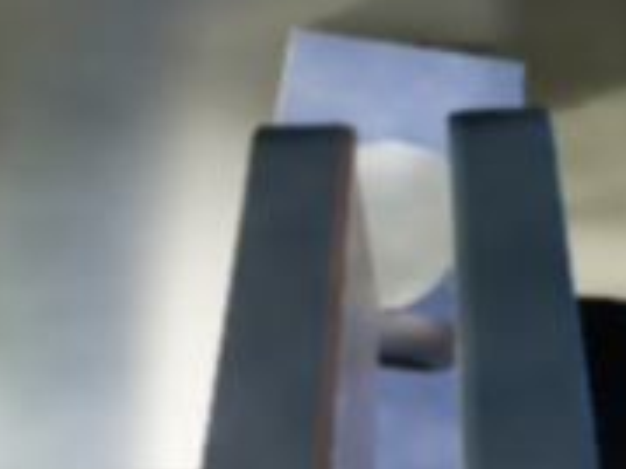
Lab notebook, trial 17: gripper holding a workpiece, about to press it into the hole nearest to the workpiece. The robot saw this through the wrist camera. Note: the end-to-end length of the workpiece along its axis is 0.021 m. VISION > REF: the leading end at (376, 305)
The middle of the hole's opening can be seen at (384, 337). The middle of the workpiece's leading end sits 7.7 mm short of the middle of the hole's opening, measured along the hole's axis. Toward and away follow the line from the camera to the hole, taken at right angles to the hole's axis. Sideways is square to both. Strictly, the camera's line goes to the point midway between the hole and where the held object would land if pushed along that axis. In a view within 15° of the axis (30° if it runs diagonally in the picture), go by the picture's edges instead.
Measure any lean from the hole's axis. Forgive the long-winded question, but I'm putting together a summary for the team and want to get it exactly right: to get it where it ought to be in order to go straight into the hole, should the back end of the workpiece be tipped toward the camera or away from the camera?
Toward

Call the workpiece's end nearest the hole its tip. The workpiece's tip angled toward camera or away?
toward

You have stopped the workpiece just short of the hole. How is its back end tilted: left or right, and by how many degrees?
Left, 7°

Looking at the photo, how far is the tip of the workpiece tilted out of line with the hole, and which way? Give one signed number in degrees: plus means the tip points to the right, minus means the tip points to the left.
7°

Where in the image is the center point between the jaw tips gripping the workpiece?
(387, 216)

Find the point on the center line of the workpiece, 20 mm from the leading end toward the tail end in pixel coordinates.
(393, 151)

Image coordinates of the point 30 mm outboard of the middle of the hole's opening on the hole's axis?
(441, 190)

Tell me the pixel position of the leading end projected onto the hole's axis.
(396, 308)

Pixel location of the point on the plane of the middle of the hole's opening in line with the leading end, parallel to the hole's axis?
(366, 334)

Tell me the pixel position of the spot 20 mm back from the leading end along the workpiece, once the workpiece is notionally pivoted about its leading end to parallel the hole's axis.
(411, 202)

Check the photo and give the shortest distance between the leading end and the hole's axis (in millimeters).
1.6 mm
